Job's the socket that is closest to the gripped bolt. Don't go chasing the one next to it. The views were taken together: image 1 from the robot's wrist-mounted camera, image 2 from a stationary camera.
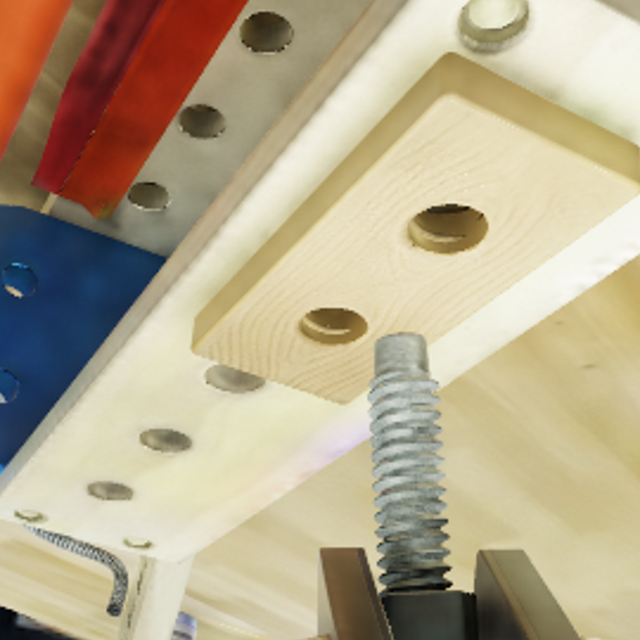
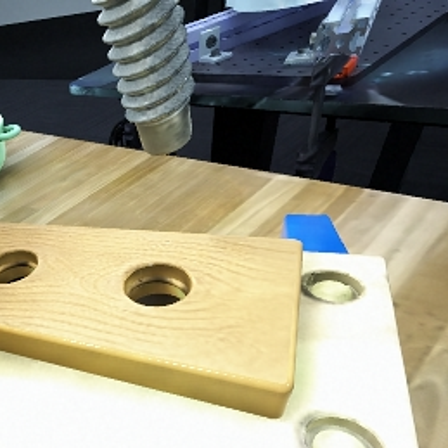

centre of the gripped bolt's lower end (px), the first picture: (399, 339)
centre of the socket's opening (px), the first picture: (447, 230)
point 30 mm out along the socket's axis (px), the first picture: (445, 383)
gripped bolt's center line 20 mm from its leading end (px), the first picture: (407, 461)
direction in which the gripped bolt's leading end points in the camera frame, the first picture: [-0.03, -0.98, 0.17]
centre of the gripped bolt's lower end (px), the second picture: (167, 142)
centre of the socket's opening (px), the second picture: (156, 283)
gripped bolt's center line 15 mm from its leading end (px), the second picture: (148, 54)
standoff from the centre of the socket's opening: 25 mm
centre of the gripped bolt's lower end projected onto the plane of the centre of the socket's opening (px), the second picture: (168, 257)
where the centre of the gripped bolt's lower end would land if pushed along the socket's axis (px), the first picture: (404, 210)
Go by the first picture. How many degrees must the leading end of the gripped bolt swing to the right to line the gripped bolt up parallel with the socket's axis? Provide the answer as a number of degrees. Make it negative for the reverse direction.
+5
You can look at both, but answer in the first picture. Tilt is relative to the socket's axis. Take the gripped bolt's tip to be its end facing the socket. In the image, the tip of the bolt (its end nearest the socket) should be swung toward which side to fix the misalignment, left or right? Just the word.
right
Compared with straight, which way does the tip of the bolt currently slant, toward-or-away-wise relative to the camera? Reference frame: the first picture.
Toward the camera
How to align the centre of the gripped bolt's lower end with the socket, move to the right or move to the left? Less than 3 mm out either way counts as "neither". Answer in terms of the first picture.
right
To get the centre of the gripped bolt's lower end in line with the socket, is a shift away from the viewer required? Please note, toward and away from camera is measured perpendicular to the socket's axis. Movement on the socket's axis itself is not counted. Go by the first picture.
yes
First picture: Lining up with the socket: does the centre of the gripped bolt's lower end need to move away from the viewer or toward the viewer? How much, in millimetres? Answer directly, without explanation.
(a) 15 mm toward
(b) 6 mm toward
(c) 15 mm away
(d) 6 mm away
d
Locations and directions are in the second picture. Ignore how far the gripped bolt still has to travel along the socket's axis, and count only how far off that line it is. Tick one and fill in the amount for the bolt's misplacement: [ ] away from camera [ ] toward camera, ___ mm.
Away from camera, 9 mm
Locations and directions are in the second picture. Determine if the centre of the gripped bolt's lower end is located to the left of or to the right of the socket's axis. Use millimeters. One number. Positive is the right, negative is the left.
+3
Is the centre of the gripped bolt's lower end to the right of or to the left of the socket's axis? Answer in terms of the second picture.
right
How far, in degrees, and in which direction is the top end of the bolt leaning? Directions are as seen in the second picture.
10° to the left
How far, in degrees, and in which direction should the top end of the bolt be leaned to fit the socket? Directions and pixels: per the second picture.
10° to the right
